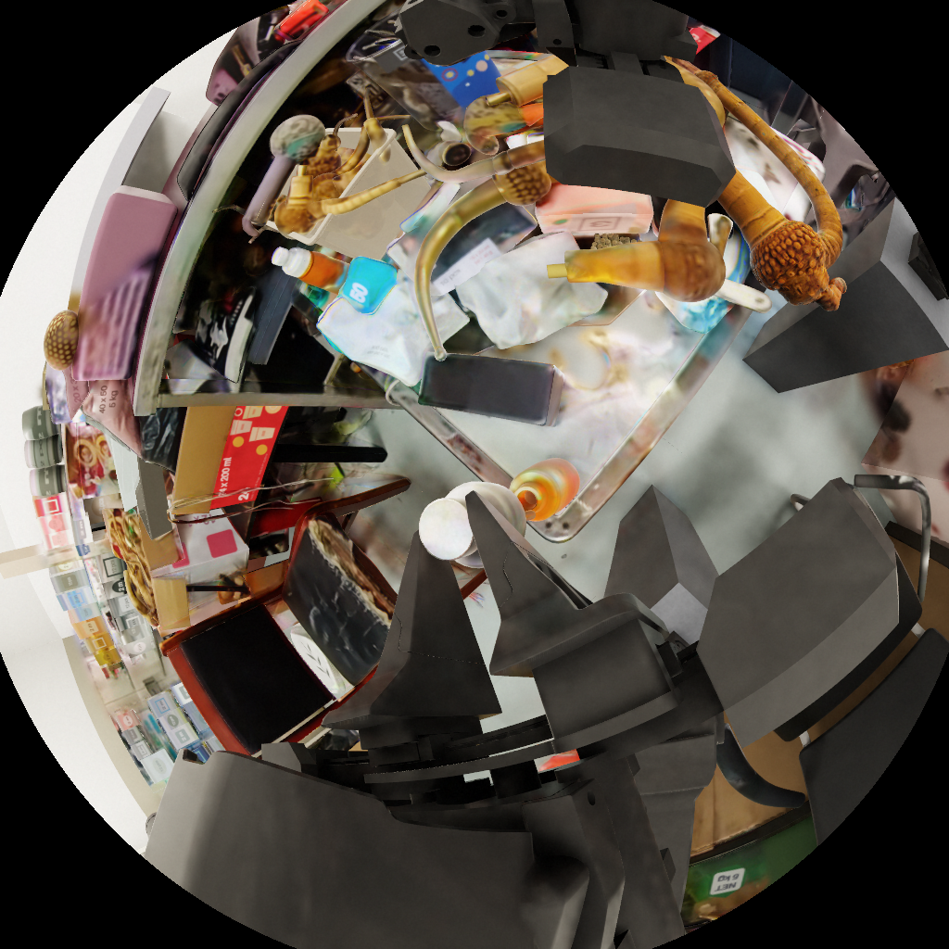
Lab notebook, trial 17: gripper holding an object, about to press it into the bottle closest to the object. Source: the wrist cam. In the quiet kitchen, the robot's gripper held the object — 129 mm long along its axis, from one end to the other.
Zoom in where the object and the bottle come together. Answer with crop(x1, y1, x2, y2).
crop(490, 460, 590, 560)
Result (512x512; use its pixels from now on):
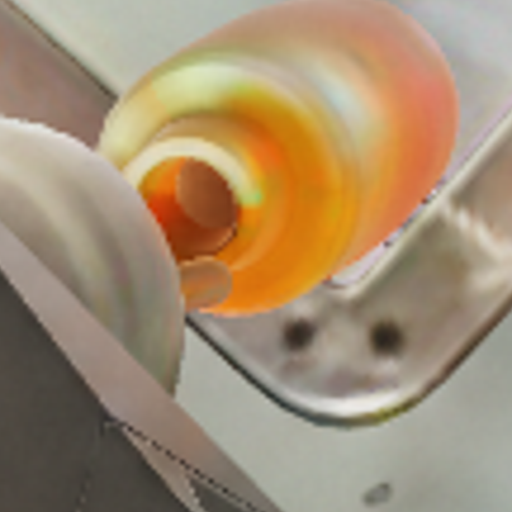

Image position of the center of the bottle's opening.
(185, 208)

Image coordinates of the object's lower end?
(210, 281)

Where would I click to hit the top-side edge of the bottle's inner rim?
(186, 155)

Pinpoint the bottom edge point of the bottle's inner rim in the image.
(183, 260)

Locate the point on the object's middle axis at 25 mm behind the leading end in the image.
(160, 289)

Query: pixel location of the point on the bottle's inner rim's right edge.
(236, 212)

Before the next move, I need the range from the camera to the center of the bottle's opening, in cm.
24.8 cm

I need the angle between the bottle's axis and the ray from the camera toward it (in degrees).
21

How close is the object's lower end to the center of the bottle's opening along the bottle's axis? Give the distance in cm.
0.43 cm

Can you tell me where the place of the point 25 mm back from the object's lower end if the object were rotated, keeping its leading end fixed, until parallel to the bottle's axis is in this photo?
(151, 327)

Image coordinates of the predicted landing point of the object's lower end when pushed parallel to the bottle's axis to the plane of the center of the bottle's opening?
(219, 274)

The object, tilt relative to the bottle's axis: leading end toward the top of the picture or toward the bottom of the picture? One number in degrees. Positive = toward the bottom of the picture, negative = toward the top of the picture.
11

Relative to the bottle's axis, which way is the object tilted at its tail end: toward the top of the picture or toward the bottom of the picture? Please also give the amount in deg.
11° up

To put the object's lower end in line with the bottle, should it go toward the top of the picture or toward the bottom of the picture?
up

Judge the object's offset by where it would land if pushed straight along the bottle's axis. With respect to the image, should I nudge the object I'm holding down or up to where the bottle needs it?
up
